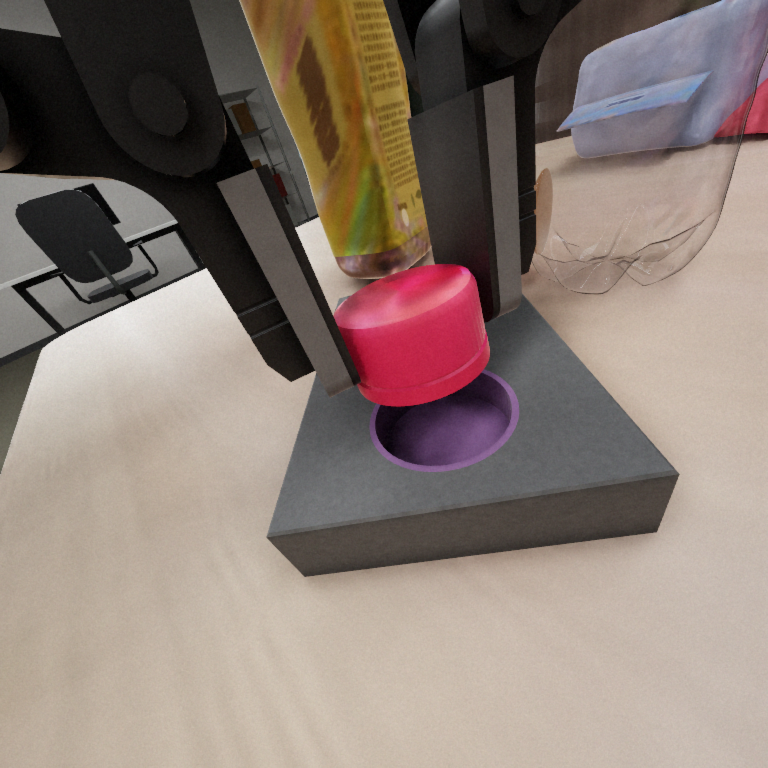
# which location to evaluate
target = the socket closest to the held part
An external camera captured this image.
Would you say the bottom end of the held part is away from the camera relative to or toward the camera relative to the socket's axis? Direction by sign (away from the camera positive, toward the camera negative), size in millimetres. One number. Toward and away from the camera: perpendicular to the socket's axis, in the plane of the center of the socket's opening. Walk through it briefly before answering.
Leading end at (420, 362), socket at (439, 409)
Gap along the axis ≈ 13.7 mm
Pushed straight in, it lands at (432, 406)
Its miss has a component of 4.5 px away from the camera
Scale that way ≈ 2.73 px/mm
Offset = 4.5 / 2.73 = 1.6 mm
Answer: 1.6

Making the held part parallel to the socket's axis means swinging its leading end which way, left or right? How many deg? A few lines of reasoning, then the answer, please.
Leading end at (420, 362)
10 mm back along its center line: (408, 322)
If it were straight, that would be at (410, 322)
The difference has a component of 1.6 px left
At about 4.87 px/mm, that's 1.6 / 4.87 = 0.3 mm
Its back end leans asin(0.3 / 10) = 2° that way, so its leading end points right
Answer: Left, 2°

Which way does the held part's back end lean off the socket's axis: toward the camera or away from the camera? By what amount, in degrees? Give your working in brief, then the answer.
Leading end at (420, 362)
10 mm back along its center line: (408, 322)
If it were straight, that would be at (410, 322)
The difference has a component of 1.1 px away from the camera
At about 2.17 px/mm, that's 1.1 / 2.17 = 0.5 mm
Its back end leans asin(0.5 / 10) = 3° that way, so its leading end points toward the camera
Answer: Away, 3°
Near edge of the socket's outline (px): (454, 463)
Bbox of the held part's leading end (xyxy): [358, 327, 489, 406]
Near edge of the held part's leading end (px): (430, 402)
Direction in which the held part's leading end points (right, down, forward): [0.31, 0.79, 0.53]
